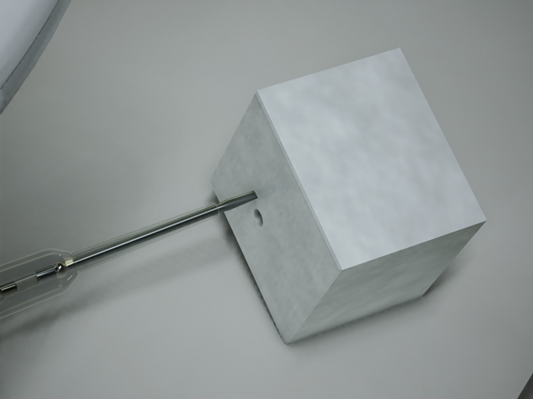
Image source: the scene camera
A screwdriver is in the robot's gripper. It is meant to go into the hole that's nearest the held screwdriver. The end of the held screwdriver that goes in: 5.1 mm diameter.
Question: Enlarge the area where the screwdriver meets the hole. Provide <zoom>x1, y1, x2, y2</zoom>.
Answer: <zoom>180, 140, 290, 250</zoom>
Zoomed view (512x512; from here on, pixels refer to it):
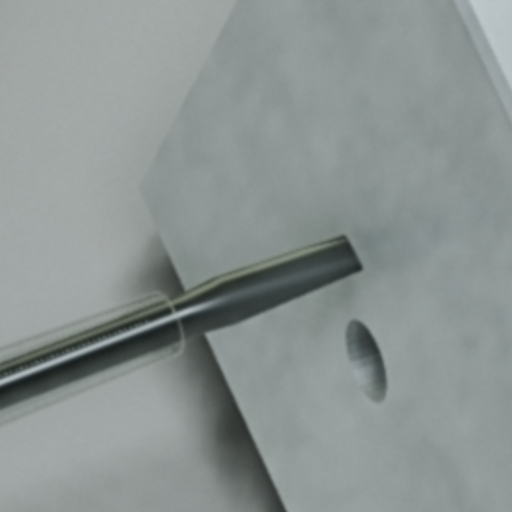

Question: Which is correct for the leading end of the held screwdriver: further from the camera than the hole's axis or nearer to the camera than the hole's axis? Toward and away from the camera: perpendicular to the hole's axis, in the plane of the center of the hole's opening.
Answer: nearer

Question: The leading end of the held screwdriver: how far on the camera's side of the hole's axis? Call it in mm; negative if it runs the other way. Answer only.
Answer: +6

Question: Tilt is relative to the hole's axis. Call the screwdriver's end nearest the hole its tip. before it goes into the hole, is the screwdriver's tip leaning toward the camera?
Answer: yes

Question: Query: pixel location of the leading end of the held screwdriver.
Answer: (353, 251)

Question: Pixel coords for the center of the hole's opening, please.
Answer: (366, 361)

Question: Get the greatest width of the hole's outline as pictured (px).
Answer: 88 px

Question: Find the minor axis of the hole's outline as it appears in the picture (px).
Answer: 32 px

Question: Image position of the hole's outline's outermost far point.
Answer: (350, 366)

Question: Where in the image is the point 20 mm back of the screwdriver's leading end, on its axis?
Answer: (81, 355)

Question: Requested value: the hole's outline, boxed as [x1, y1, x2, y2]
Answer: [345, 319, 387, 403]

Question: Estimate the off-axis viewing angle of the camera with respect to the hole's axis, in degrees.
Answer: 68 degrees

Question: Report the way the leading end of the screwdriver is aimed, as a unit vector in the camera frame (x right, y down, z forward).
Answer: [0.88, -0.34, 0.32]

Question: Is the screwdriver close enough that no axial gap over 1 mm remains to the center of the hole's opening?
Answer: yes

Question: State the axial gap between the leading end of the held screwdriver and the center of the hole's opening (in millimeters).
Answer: 1 mm

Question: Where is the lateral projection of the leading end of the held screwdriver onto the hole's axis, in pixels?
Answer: (357, 364)

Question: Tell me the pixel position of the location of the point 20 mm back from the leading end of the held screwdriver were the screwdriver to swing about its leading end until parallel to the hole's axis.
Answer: (82, 338)

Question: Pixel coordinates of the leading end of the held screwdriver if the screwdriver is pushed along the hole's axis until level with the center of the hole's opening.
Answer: (362, 249)
